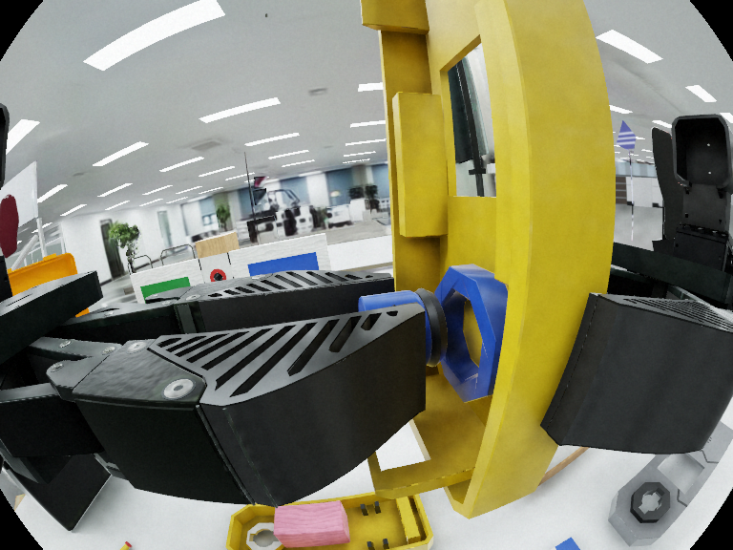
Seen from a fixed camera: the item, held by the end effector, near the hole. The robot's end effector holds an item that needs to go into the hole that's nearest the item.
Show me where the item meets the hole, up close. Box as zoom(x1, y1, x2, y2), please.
zoom(340, 200, 550, 410)
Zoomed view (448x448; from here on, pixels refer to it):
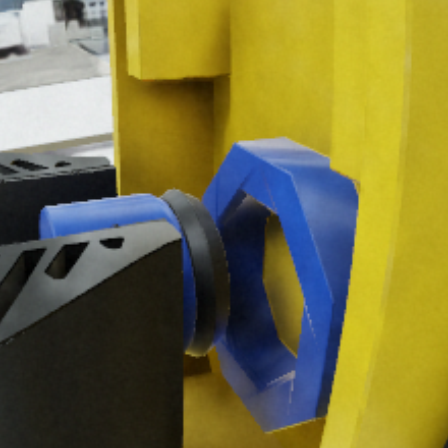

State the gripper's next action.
Move the item 4 mm down in the image and 3 mm toward the camera. Then guide it straight in.

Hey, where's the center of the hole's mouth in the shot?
(252, 292)

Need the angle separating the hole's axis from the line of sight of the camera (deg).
65 degrees

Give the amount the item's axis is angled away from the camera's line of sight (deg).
71 degrees

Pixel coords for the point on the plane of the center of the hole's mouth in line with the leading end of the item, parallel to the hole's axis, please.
(239, 263)

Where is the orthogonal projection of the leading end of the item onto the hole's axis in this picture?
(213, 299)

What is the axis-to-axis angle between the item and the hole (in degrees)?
2 degrees
